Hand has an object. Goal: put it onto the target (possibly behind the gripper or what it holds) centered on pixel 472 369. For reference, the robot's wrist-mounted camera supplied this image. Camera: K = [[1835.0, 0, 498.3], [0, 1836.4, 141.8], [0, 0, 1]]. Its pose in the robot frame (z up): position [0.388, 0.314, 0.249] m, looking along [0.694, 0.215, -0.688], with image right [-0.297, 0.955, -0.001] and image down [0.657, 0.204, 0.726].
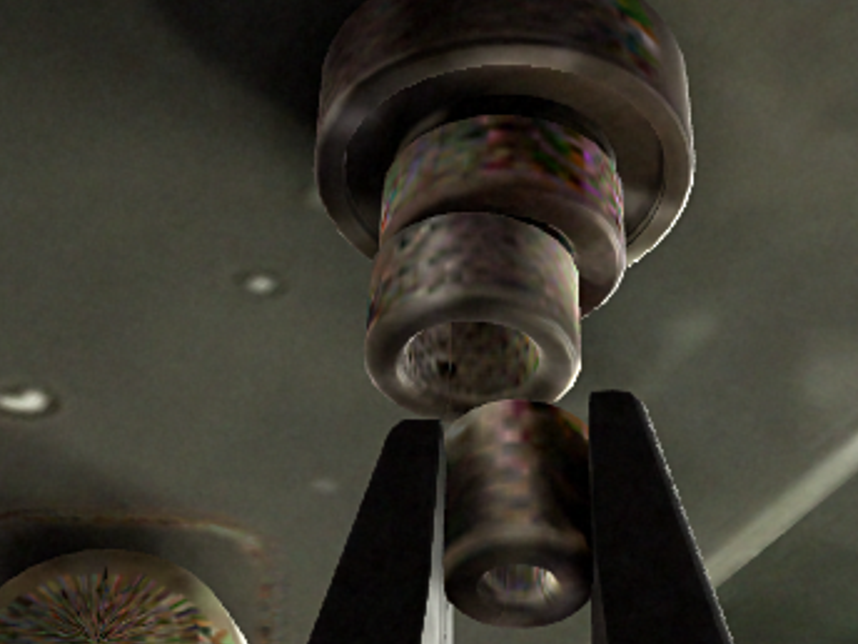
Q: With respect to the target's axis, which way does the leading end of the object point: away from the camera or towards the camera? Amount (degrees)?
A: Away, 3 deg

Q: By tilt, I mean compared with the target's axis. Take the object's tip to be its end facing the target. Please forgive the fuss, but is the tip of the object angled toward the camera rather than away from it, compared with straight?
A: No

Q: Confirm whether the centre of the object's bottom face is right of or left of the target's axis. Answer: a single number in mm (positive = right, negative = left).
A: 3.4

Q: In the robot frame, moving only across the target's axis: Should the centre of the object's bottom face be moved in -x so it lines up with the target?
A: Yes

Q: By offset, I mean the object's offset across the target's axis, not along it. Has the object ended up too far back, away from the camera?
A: Yes

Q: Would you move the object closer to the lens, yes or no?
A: Yes

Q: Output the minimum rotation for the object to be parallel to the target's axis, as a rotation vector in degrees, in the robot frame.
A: [-1, 3, 0]

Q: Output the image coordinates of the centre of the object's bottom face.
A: (518, 441)

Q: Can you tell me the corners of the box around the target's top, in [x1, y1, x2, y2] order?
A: [363, 301, 581, 431]

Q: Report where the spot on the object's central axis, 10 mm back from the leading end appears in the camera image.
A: (519, 560)

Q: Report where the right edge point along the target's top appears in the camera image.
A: (582, 369)

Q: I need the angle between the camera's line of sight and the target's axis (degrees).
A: 54 deg

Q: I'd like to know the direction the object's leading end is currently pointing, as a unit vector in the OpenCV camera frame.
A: [0.00, -0.69, 0.72]

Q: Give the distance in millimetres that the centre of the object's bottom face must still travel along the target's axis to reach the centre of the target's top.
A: 4.7 mm

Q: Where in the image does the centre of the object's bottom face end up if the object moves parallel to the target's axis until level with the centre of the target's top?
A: (518, 388)

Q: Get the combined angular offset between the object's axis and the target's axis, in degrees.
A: 3 deg
